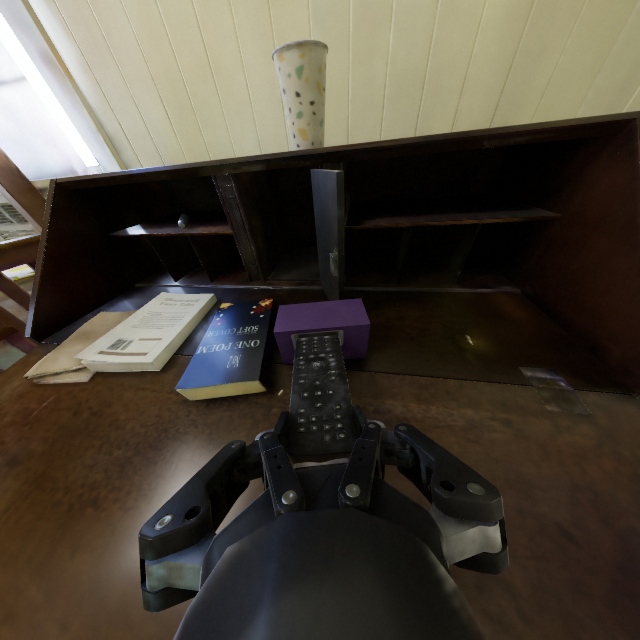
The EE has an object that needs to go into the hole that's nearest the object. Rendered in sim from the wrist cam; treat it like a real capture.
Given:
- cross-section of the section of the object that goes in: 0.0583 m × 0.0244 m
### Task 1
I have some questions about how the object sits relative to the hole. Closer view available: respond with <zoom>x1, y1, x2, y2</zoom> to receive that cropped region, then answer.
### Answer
<zoom>160, 280, 380, 500</zoom>
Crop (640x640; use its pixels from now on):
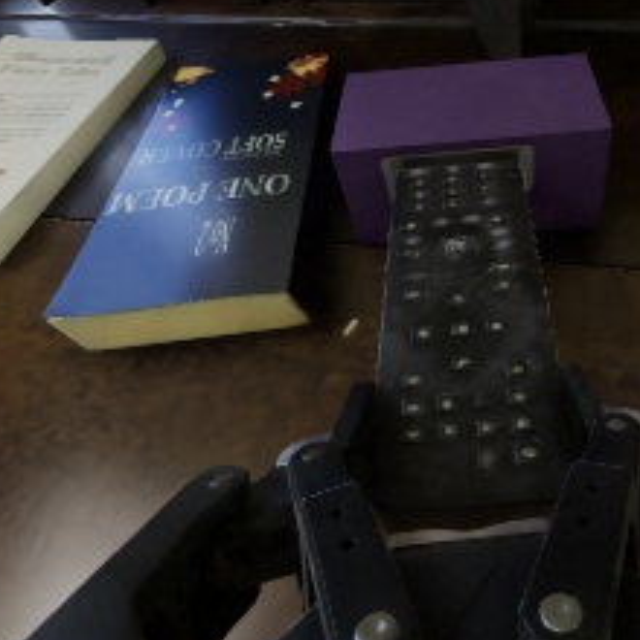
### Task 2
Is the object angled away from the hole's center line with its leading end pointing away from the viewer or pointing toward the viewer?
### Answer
away
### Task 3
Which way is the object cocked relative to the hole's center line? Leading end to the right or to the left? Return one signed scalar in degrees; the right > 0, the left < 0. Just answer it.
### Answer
0
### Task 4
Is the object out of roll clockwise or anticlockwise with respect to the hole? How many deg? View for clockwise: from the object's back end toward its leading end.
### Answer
1° clockwise
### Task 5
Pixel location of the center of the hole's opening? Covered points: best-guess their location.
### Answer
(459, 175)
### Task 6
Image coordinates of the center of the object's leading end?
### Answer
(459, 181)
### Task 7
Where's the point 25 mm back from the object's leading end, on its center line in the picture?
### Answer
(461, 220)
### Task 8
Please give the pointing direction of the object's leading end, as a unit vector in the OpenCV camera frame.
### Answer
[-0.04, -0.59, 0.80]
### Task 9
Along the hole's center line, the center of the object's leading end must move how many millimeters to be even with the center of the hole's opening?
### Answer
6.0 mm
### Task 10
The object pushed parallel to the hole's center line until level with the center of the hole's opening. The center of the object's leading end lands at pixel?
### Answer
(459, 172)
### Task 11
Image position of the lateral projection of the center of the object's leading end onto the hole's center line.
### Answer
(459, 184)
